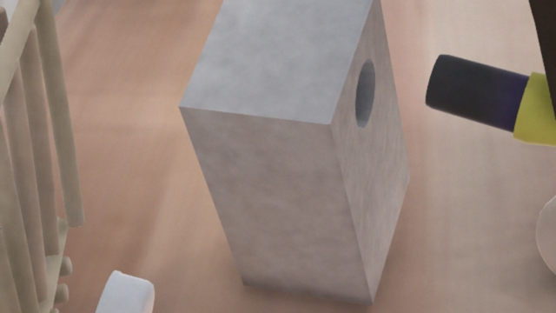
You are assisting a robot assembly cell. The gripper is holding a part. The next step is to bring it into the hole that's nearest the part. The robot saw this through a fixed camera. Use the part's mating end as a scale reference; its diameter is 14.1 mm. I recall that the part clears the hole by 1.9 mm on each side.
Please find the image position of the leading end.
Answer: [433, 79]
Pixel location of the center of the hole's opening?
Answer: [365, 93]
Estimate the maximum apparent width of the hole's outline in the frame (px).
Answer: 70 px
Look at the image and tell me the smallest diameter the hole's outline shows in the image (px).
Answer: 18 px
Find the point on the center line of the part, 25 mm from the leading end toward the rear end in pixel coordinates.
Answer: [531, 107]
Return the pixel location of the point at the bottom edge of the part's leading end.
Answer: [425, 106]
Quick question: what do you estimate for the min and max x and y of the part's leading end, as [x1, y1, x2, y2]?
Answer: [424, 53, 442, 106]
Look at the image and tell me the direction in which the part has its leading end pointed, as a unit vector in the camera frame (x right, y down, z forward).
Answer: [-0.93, -0.28, 0.25]
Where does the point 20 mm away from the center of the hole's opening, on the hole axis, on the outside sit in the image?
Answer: [442, 102]
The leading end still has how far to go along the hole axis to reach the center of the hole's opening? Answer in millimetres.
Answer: 17.7 mm
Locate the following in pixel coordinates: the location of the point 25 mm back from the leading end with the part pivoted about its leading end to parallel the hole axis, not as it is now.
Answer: [534, 90]
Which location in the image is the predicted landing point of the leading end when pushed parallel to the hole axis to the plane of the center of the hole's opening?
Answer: [364, 72]
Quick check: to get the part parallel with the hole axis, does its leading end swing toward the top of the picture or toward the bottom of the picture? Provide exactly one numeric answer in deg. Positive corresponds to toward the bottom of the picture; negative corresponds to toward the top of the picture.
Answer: 9
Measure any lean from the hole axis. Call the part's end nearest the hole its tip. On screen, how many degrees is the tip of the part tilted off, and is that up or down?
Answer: 9°, up
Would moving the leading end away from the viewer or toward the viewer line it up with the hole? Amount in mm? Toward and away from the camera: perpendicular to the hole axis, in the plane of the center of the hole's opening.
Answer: away, 3.1 mm
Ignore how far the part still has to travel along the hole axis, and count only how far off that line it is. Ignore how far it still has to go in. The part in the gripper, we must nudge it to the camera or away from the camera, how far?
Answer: Away from the camera, 3.1 mm.
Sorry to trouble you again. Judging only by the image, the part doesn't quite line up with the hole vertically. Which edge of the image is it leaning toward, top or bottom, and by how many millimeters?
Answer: Top, 5.4 mm
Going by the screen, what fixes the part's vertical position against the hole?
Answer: Bring it lower
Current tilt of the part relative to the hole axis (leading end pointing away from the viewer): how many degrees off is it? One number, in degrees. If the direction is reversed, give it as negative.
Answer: -3
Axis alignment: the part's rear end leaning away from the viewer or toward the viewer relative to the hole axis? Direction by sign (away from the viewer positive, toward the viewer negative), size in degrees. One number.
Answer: 3
